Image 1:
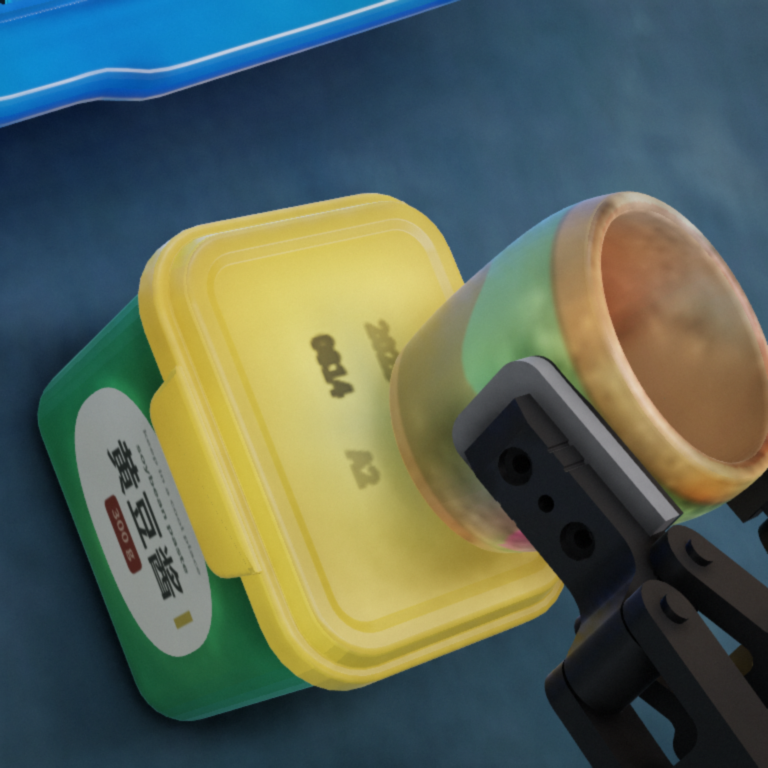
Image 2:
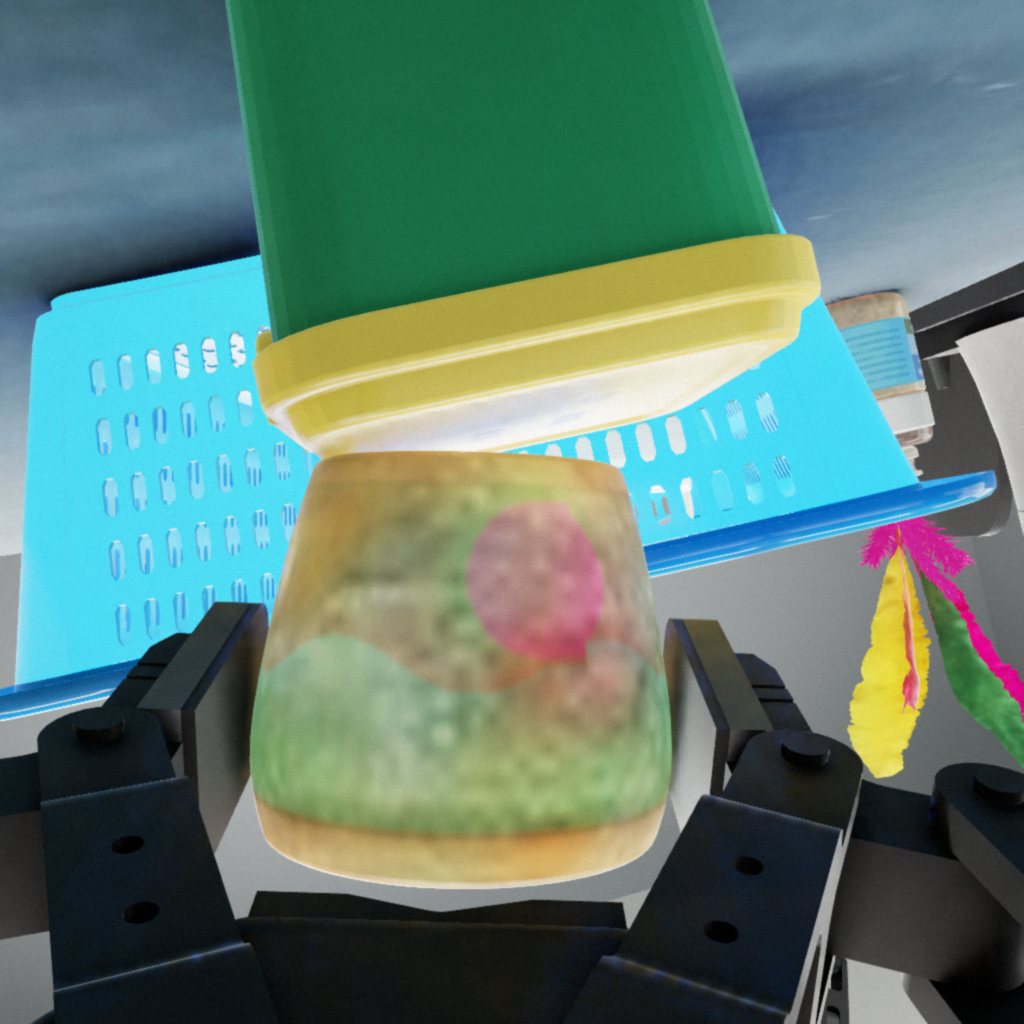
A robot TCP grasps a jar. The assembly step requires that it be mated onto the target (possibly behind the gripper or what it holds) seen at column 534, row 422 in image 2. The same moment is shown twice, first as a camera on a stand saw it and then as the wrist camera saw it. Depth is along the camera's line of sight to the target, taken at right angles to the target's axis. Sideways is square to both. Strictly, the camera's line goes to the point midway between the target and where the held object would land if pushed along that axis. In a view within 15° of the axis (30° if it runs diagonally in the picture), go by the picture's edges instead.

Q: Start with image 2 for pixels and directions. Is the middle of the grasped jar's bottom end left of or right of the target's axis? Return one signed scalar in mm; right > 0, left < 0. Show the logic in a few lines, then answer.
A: Leading end at [469, 464], target at [534, 422]
Gap along the axis ≈ 5.0 mm
Pushed straight on, it lands at [462, 430]
Its miss has a component of 71.4 px left
Scale that way ≈ 6.6 px/mm
Offset = 71.4 / 6.6 = 10.8 mm
Answer: -10.8
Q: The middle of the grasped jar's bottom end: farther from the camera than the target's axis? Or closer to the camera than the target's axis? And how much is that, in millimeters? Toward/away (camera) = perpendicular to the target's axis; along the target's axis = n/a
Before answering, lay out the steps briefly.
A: Image 2: leading end at [469, 464], target at [534, 422]
Image 1: leading end at [466, 444], target at [385, 415]
Let g be the gap along the axis, d the offset away from image 2's camera, and s the offset to the right in image 2
s ≈ -10.8 mm
In image 2 it looks 3.8 mm out along the axis: 0.99 g + 0.1 d = 3.8
In image 1 it looks 12.5 mm across the axis (down is positive): -0.99 d - 0.11 s = 12.5
Solving: g = 5.0 mm, d = -11.4 mm
Answer: Closer, 11.4 mm
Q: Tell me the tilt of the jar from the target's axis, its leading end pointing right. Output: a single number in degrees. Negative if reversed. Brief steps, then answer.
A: Leading end at [469, 464]
50 mm back along its center line: [461, 809]
If it were straight, that would be at [544, 800]
The difference has a component of 82.5 px left
At about 6.91 px/mm, that's 82.5 / 6.91 = 11.9 mm
Its tail end leans asin(11.9 / 50) = 14° that way, so its leading end points right
Answer: 14
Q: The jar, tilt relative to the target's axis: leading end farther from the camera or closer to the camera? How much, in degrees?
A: Farther, 1°
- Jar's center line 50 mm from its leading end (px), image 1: [677, 339]
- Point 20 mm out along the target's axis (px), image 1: [447, 378]
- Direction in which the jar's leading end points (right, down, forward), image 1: [-0.72, 0.39, 0.57]
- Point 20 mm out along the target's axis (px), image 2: [561, 547]
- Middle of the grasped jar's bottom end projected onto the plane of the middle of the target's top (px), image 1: [450, 452]
